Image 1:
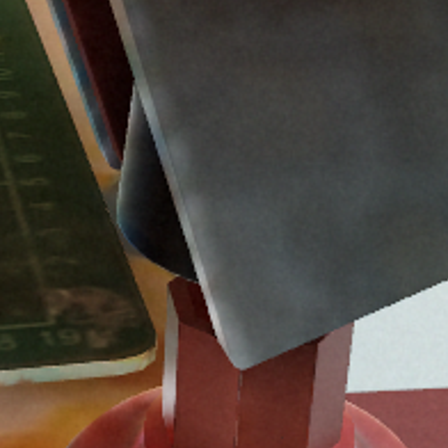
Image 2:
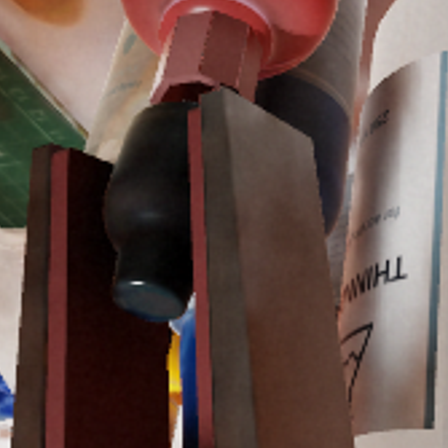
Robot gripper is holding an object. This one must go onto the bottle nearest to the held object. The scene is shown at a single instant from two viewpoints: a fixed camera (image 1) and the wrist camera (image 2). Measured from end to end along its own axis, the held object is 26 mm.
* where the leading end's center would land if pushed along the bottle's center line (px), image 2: [199, 115]
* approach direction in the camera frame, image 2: [0.19, -0.82, 0.54]
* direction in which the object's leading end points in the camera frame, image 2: [0.20, -0.76, 0.61]
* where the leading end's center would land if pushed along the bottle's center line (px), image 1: [238, 293]
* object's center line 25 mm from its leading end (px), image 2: [152, 296]

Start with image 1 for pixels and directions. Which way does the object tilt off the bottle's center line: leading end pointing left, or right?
left
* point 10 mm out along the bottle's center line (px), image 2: [186, 164]
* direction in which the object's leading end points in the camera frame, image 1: [-0.21, 0.83, 0.51]
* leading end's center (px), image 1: [242, 231]
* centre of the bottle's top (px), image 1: [261, 297]
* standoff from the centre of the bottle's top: 5.5 mm
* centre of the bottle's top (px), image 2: [199, 107]
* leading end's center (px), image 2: [192, 145]
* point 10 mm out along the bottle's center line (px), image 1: [270, 183]
